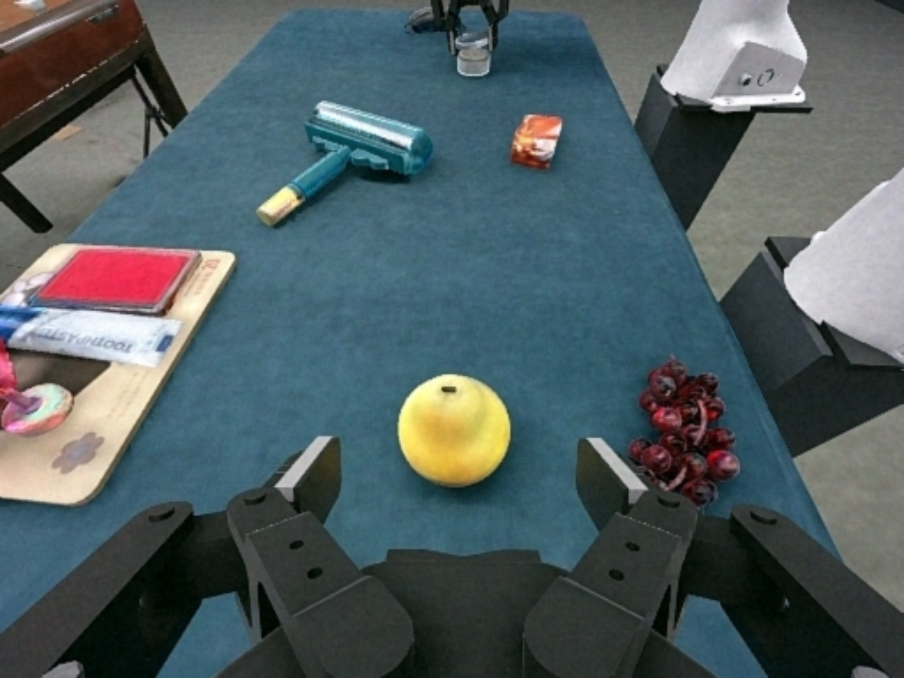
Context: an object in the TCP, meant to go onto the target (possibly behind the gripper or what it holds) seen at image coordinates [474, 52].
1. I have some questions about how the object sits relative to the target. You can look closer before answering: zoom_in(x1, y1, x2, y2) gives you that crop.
zoom_in(370, 0, 550, 180)
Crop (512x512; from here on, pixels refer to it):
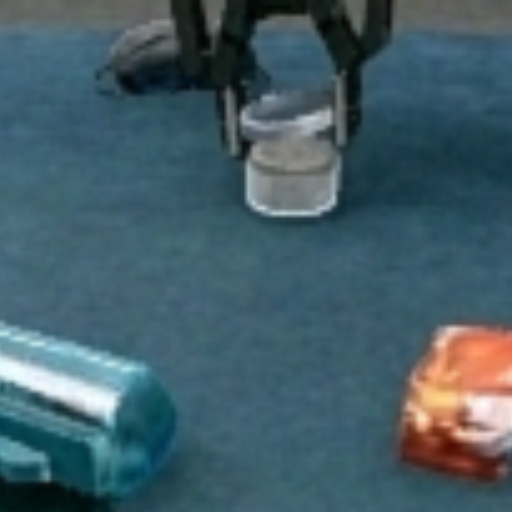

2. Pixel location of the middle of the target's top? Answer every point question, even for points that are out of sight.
x=293, y=149

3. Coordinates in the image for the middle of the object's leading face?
x=289, y=122

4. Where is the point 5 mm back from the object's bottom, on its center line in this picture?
x=288, y=112

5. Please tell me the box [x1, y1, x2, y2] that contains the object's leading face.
[240, 102, 339, 142]

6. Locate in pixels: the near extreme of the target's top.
x=293, y=166

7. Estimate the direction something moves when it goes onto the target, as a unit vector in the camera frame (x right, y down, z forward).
[0.00, 0.59, 0.80]

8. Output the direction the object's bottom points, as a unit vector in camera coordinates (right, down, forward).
[0.17, 0.59, 0.79]

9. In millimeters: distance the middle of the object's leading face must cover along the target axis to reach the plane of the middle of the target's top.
Unclear from this far: probably 0 to 87 mm. A closer look would settle it.

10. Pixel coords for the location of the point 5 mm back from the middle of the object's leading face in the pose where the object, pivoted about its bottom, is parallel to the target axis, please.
x=290, y=112

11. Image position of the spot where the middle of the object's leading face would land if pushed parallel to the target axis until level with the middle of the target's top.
x=288, y=156

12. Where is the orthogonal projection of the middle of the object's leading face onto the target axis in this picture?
x=294, y=115

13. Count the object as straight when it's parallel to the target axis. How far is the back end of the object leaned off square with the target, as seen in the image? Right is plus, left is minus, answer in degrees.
-10°
